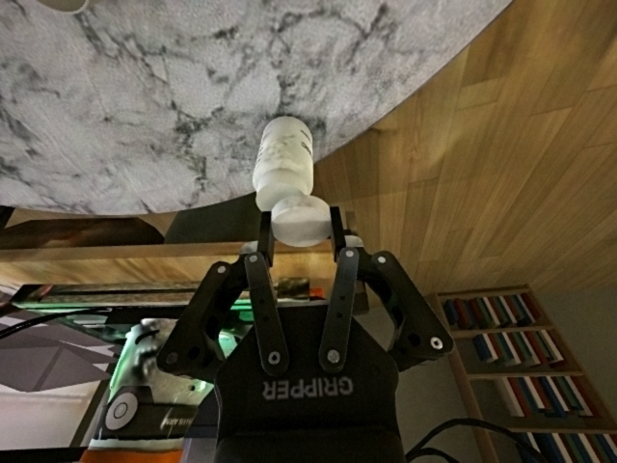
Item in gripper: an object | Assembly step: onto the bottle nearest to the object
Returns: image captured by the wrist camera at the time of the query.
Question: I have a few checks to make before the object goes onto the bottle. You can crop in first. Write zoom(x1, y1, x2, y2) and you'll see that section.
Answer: zoom(190, 120, 370, 300)
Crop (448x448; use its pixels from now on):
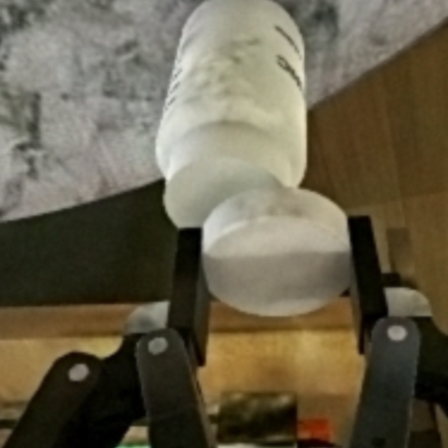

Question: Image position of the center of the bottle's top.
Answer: (227, 206)

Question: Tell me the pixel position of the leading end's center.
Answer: (277, 241)

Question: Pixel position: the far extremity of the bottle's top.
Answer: (227, 248)

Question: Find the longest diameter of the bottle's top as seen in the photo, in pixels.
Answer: 126 px

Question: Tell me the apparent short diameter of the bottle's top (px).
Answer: 89 px

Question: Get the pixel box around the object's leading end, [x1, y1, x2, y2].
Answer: [202, 185, 352, 287]

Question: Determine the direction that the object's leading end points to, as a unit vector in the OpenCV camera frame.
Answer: [-0.03, -0.78, 0.62]

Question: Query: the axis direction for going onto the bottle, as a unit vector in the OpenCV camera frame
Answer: [0.00, -0.79, 0.62]

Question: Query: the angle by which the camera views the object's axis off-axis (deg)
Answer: 48°

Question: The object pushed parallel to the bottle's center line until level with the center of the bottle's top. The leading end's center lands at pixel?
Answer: (278, 212)

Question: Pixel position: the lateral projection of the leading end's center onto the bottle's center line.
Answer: (224, 235)

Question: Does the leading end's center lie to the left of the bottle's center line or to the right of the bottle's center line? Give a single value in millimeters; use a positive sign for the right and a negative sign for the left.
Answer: 16.4

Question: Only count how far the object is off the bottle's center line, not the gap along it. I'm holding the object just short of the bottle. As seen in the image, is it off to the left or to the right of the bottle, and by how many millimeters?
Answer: To the right, 16.4 mm

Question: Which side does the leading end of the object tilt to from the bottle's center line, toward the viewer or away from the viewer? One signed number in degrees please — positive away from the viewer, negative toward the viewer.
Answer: 0

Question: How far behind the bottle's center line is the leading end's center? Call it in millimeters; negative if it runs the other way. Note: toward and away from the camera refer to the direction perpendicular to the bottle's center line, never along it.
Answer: 1.2

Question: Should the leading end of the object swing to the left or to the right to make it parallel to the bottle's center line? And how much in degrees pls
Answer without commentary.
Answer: right, 1°
